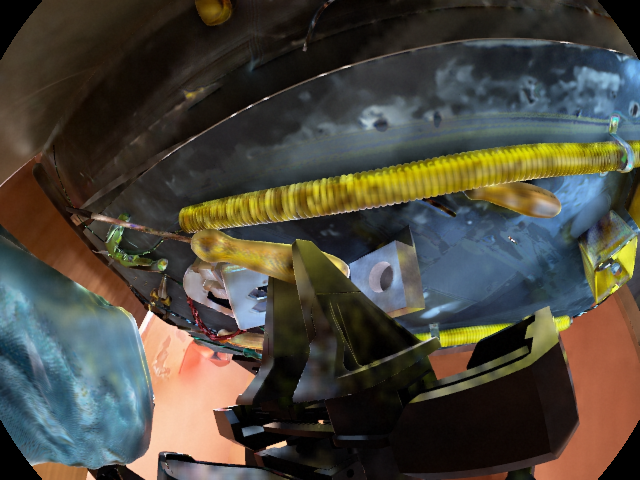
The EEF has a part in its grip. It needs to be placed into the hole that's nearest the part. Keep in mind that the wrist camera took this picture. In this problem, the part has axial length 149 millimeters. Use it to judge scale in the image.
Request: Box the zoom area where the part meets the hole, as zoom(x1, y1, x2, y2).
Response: zoom(230, 170, 450, 390)
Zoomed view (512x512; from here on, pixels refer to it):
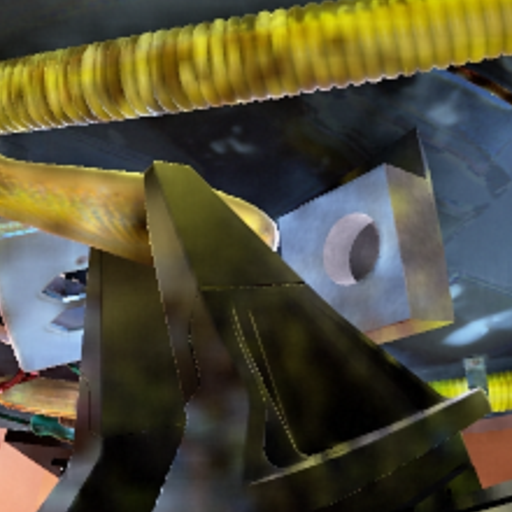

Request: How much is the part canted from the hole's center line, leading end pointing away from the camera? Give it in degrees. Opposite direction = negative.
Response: 0

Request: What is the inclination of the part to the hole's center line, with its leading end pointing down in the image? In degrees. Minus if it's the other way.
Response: -1

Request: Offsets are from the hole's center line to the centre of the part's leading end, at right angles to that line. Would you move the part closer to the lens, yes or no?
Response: No

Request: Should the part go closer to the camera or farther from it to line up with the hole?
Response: Farther

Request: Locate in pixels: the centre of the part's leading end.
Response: [265, 243]

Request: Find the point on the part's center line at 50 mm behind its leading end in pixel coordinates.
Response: [84, 207]

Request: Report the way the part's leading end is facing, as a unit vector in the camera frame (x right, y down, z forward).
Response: [0.81, 0.22, 0.55]

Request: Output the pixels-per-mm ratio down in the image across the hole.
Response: 3.4

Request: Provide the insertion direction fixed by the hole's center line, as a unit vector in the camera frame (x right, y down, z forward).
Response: [0.81, 0.23, 0.54]

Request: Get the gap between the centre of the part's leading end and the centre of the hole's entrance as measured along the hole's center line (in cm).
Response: 3.5 cm

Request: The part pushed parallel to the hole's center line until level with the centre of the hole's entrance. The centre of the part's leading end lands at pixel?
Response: [355, 260]
